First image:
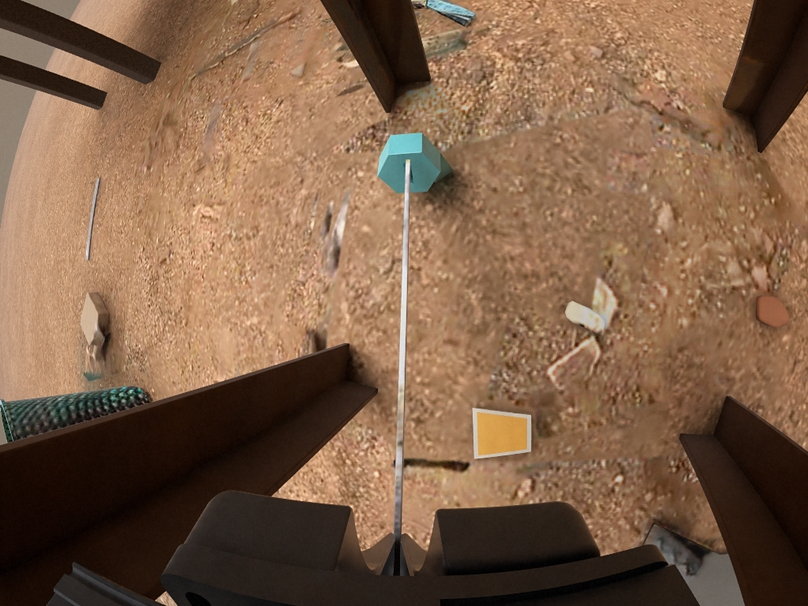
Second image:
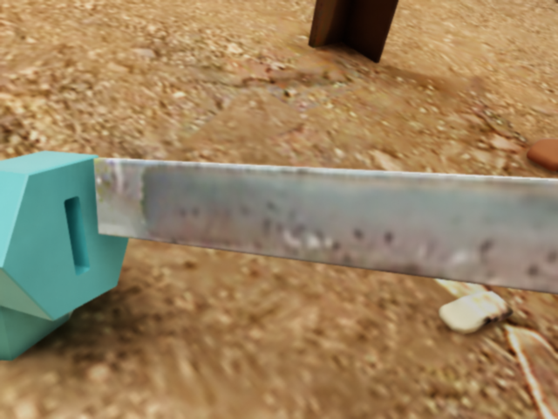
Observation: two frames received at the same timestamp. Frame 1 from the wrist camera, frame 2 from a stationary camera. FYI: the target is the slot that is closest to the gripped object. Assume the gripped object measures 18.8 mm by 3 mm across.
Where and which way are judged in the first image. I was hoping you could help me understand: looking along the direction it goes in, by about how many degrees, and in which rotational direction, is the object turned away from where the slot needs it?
7° clockwise
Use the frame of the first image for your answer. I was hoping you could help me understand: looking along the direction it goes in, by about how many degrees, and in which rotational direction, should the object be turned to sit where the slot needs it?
7° counterclockwise
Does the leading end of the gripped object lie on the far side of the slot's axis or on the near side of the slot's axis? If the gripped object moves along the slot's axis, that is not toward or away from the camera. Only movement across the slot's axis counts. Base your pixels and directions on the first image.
Near side
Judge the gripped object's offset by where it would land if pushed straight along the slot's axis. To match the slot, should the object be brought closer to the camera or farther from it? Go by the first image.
Farther
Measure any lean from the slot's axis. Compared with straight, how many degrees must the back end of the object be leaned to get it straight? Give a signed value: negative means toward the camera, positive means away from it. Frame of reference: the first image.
+2°
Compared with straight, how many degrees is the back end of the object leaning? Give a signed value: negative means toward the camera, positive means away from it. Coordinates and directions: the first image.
-2°
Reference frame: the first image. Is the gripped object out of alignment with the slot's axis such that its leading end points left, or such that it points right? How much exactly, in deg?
1° left
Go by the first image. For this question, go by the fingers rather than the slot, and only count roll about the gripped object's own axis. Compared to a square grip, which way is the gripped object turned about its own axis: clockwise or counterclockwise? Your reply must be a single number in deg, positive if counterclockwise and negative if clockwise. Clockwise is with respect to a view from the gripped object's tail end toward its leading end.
1
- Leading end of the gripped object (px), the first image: (408, 170)
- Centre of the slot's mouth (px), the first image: (408, 174)
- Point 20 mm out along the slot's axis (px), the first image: (407, 194)
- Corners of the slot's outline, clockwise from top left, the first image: (403, 163), (410, 162), (413, 184), (407, 184)
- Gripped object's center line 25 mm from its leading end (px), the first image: (407, 197)
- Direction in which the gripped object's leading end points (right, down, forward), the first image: [0.03, -0.88, 0.47]
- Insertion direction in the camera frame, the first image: [0.04, -0.90, 0.44]
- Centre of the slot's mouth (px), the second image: (77, 236)
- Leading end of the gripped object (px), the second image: (99, 196)
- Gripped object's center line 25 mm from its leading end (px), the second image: (181, 203)
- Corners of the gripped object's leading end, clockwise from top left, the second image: (92, 158), (101, 157), (106, 232), (97, 234)
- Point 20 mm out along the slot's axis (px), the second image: (136, 247)
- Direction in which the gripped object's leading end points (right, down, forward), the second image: [-0.89, -0.08, 0.45]
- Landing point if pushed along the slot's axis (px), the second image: (75, 192)
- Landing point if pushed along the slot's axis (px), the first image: (408, 161)
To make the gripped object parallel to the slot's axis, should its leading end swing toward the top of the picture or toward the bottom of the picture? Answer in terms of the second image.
Up
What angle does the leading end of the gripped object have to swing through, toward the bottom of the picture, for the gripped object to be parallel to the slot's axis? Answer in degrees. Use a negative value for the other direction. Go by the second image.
-2
